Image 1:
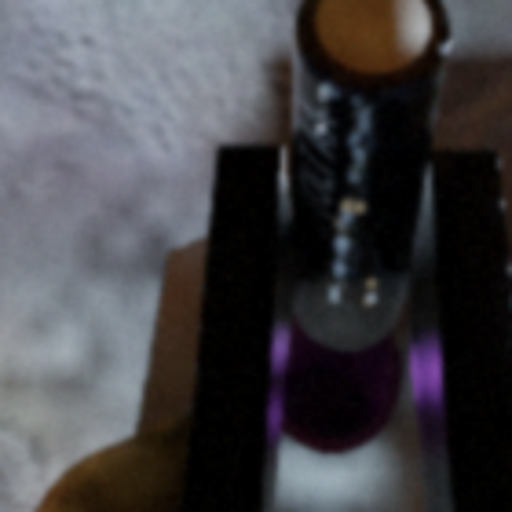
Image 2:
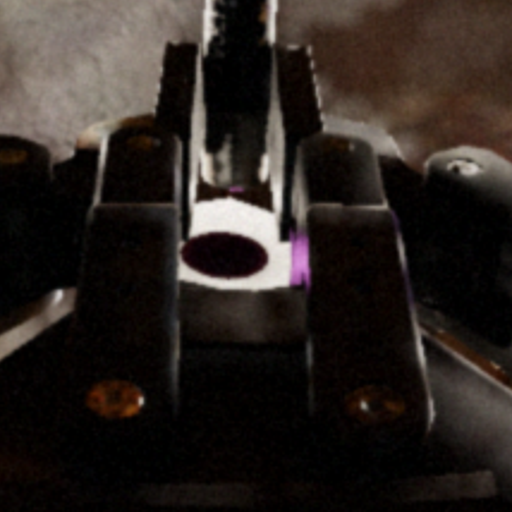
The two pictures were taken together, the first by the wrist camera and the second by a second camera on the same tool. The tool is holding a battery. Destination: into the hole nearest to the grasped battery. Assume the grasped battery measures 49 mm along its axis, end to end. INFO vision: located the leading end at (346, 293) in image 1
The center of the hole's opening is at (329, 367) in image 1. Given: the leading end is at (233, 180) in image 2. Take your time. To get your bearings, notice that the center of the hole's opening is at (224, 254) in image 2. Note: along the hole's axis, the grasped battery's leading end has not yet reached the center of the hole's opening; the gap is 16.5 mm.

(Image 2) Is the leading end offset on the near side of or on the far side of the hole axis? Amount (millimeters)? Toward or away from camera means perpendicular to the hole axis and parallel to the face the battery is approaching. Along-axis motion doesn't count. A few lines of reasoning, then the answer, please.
Image 2: leading end at (233, 180), hole at (224, 254)
Image 1: leading end at (346, 293), hole at (329, 367)
Let g be the gap along the axis, d the offset away from image 2's camera, and s the offset to the right in image 2
s ≈ 0.4 mm
In image 2 it looks 15.0 mm out along the axis: 0.86 g + 0.51 d = 15.0
In image 1 it looks 7.8 mm out along the axis: 0.37 g + 0.92 d + 0.15 s = 7.8
Solving: g = 16.4 mm, d = 1.8 mm
Answer: 1.8 mm to the far side

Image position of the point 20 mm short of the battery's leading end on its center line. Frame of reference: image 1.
(361, 207)

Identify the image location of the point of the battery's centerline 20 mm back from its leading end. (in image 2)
(240, 88)

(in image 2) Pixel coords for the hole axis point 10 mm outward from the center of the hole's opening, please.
(228, 212)

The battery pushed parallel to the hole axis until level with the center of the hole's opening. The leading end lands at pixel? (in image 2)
(227, 250)

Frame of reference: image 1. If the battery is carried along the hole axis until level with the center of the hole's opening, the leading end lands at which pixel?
(333, 353)
